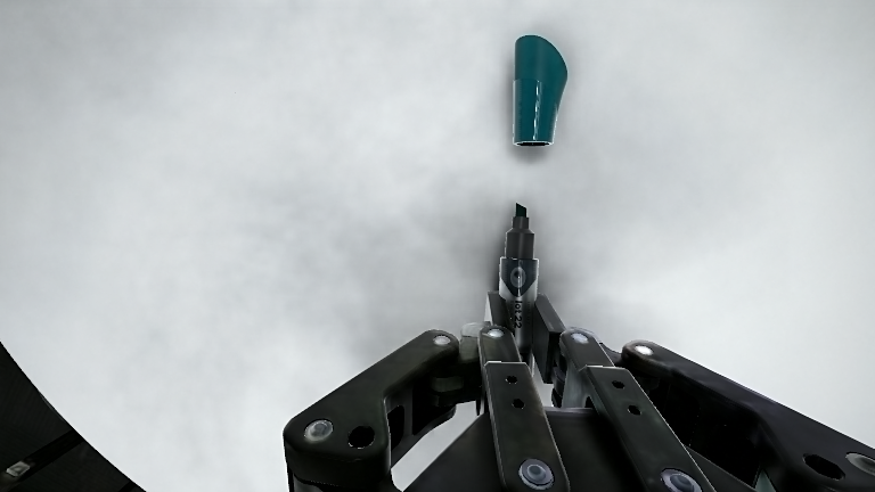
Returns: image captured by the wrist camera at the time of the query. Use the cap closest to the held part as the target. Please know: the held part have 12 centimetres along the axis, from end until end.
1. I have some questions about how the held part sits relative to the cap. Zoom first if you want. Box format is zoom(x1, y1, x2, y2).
zoom(430, 100, 620, 290)
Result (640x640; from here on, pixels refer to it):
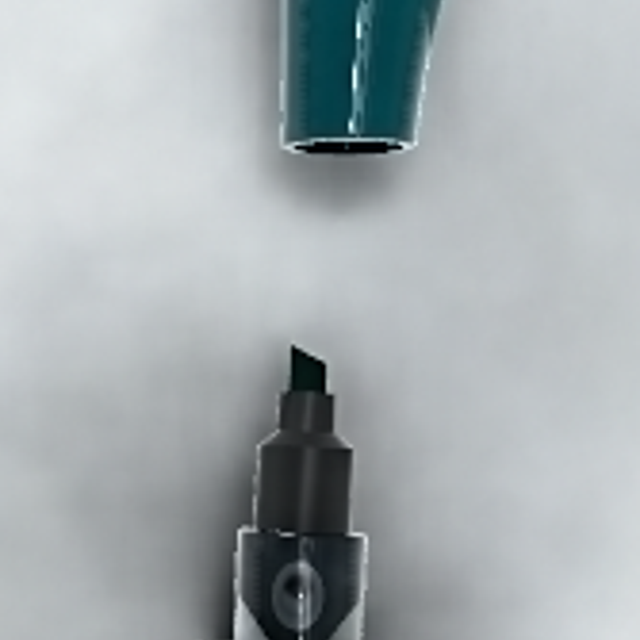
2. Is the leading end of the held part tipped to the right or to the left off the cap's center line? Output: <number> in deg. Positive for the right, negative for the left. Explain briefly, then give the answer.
Leading end at x=303, y=346
30 mm back along its center line: x=293, y=575
If it were straight, that would be at x=290, y=570
The difference has a component of 4.1 px to the right
At about 7.69 px/mm, that's 4.1 / 7.69 = 0.5 mm
Its tail end leans asin(0.5 / 30) = 1° that way, so its leading end points to the left
So: -1
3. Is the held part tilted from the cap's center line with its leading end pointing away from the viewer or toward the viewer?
Away
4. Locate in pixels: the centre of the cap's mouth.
x=347, y=147
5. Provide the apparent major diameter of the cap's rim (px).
112
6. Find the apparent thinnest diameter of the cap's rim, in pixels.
14
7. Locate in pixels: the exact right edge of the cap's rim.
x=404, y=147
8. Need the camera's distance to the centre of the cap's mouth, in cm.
16.3 cm
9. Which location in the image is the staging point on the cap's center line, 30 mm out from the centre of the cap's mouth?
x=333, y=386
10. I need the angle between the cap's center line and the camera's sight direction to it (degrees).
83
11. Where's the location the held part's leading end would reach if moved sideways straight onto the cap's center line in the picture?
x=335, y=348
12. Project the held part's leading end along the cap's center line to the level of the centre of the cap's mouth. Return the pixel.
x=314, y=149
